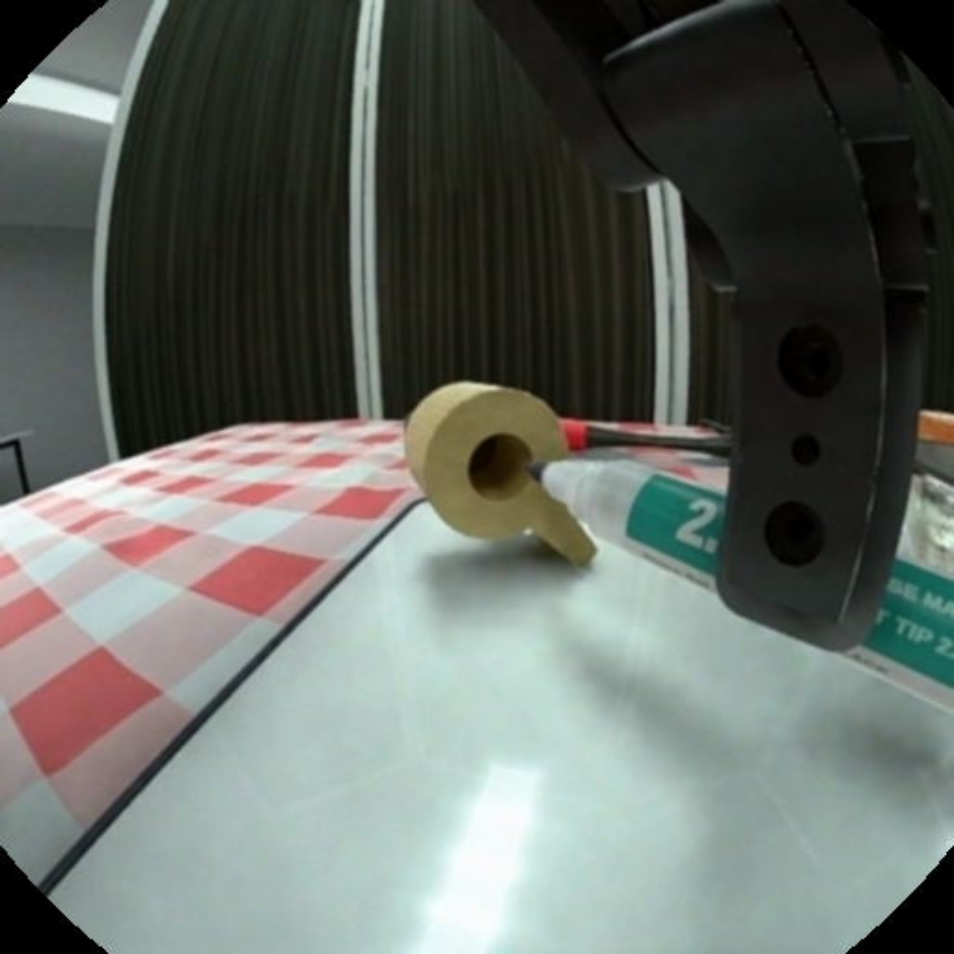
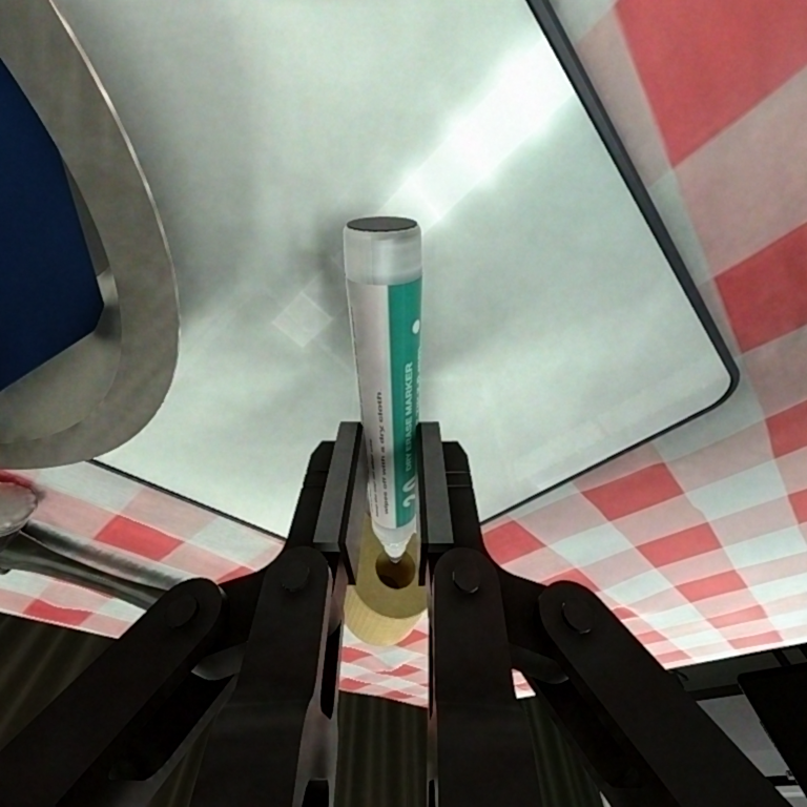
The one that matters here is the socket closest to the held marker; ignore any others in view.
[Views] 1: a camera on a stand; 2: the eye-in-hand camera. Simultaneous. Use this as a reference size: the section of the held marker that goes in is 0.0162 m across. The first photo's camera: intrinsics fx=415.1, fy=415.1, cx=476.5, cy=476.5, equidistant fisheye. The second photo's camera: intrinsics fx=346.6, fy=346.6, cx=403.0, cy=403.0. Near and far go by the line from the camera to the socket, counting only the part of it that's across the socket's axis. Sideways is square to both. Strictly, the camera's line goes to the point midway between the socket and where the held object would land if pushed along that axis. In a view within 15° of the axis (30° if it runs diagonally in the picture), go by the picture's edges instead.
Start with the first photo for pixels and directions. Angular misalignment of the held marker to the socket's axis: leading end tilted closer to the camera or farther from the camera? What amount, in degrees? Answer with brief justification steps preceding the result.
Leading end at (528, 466)
50 mm back along its center line: (719, 542)
If it were straight, that would be at (676, 551)
The difference has a component of 41.1 px farther from the camera
At about 3.7 px/mm, that's 41.1 / 3.7 = 11.1 mm
Its back end leans asin(11.1 / 50) = 13° that way, so its leading end points closer to the camera
Answer: 13 deg closer
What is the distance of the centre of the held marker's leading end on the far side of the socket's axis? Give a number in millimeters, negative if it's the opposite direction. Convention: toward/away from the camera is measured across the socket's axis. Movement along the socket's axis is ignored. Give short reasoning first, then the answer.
The first photo: leading end at (528, 466), socket at (501, 467)
The second photo: leading end at (395, 560), socket at (395, 567)
Let g be the gap along the axis, d the offset away from the first photo's camera, and s the offset downward in the first photo
s ≈ -3.6 mm
In the first photo it looks 5.3 mm out along the axis: 0.43 g + 0.9 d + 0.03 s = 5.3
In the second photo it looks -1.2 mm across the axis (right is positive): -0.99 d + 0.17 s = -1.2
Solving: g = 11.3 mm, d = 0.6 mm
Answer: 0.6
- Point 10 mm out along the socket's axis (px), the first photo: (516, 477)
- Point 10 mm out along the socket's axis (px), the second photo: (400, 556)
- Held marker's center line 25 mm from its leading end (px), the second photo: (394, 525)
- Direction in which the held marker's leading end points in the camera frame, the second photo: [0.01, 0.80, 0.61]
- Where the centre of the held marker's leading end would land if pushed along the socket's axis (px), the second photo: (390, 572)
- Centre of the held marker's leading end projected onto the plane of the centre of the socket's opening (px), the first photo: (510, 456)
